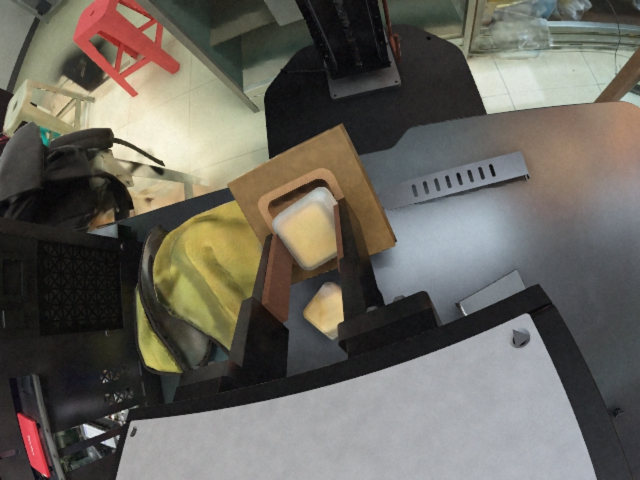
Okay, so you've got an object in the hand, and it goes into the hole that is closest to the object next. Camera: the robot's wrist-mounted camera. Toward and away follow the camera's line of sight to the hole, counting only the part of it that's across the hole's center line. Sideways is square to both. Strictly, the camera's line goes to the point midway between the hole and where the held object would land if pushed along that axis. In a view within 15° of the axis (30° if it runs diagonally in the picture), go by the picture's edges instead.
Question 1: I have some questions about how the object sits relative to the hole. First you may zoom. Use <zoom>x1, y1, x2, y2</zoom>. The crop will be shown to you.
<zoom>220, 120, 400, 300</zoom>
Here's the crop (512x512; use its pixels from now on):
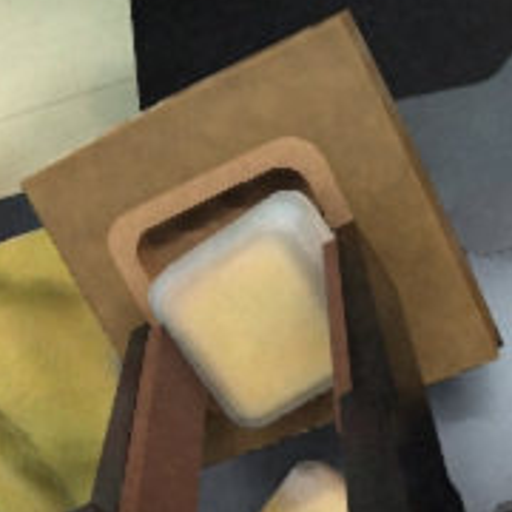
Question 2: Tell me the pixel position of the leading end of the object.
[274, 303]
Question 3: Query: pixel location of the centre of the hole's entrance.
[253, 284]
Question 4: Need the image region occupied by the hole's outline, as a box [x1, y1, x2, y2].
[125, 157, 383, 397]
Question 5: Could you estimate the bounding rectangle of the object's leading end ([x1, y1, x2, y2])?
[151, 178, 400, 416]
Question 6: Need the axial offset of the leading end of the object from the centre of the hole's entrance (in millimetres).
5
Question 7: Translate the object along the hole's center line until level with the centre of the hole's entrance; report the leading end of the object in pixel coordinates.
[278, 292]
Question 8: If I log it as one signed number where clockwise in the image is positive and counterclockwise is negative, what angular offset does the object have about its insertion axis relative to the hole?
-9°
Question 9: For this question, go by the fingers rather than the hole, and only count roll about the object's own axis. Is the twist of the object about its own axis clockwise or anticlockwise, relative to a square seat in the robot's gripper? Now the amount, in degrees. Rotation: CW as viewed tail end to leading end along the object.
6° anticlockwise
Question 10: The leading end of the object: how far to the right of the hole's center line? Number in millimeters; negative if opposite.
5
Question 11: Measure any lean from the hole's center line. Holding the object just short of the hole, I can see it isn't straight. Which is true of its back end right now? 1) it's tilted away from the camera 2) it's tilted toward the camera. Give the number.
2
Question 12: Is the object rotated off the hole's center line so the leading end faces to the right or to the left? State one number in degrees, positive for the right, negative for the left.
2
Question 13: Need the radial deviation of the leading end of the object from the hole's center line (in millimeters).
5
